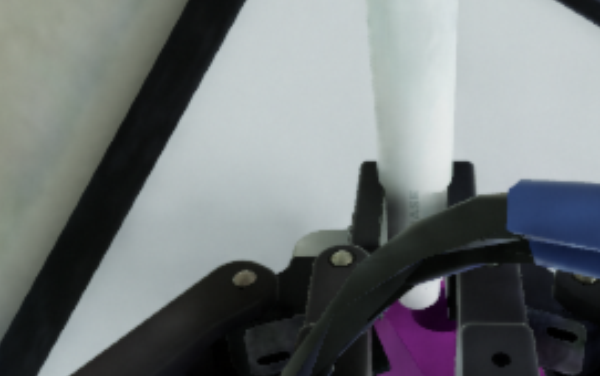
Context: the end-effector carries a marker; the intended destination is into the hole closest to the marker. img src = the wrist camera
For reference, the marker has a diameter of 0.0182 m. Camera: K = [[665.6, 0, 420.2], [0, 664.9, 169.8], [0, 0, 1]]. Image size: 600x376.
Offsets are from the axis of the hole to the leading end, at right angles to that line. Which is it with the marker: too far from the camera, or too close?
Too far from the camera, 4.1 mm.

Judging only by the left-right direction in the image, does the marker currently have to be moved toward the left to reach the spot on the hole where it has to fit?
No

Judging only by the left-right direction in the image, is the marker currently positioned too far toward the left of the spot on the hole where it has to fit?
Yes

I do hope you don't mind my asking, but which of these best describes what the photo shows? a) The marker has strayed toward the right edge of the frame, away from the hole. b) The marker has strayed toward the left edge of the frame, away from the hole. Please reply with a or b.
b

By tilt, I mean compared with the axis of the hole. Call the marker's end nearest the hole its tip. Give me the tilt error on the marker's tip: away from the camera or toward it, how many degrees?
Away from the camera, 16°

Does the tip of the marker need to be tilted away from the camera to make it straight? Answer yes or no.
no
